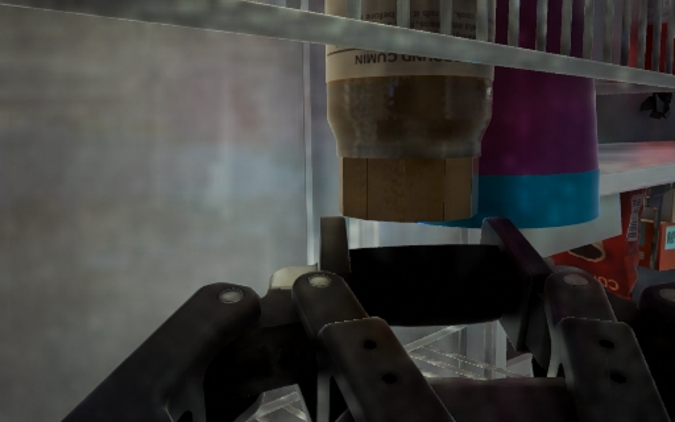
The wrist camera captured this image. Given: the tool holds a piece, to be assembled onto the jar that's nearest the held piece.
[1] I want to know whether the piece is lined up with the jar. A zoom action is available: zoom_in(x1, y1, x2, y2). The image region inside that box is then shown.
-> zoom_in(280, 122, 580, 422)
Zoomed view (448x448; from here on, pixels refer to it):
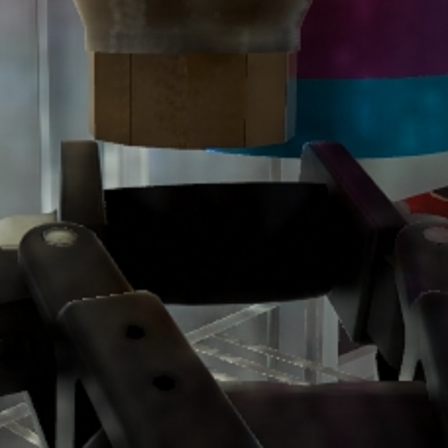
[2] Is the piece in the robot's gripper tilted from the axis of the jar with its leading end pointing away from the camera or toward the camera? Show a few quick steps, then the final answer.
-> Leading end at (206, 188)
10 mm back along its center line: (208, 242)
If it were straight, that would be at (205, 240)
The difference has a component of 3.7 px toward the camera
At about 1.45 px/mm, that's 3.7 / 1.45 = 2.6 mm
Its back end leans asin(2.6 / 10) = 15° that way, so its leading end points away from the camera
Answer: away
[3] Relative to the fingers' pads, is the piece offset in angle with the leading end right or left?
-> left
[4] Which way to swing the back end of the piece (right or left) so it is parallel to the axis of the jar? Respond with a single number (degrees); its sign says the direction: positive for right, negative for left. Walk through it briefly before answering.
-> Leading end at (206, 188)
10 mm back along its center line: (208, 242)
If it were straight, that would be at (205, 240)
The difference has a component of 3.0 px right
At about 5.39 px/mm, that's 3.0 / 5.39 = 0.6 mm
Its back end leans asin(0.6 / 10) = 3° that way, so its leading end points left
Answer: -3
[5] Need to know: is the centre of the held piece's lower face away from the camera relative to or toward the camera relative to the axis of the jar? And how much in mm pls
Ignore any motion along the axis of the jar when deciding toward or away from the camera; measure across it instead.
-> Can't tell exactly from this view: probably between 7.0 mm toward and 4.0 mm away. I'd look again from closer, or from another side.
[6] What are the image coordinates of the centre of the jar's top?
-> (191, 134)
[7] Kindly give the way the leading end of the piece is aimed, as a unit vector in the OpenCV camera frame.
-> [-0.03, -0.99, 0.11]
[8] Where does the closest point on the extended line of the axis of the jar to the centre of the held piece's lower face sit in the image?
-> (190, 187)
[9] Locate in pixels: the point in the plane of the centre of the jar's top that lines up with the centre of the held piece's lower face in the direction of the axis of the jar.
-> (207, 135)
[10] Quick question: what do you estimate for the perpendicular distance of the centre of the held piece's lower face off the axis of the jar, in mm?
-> 3.0 mm
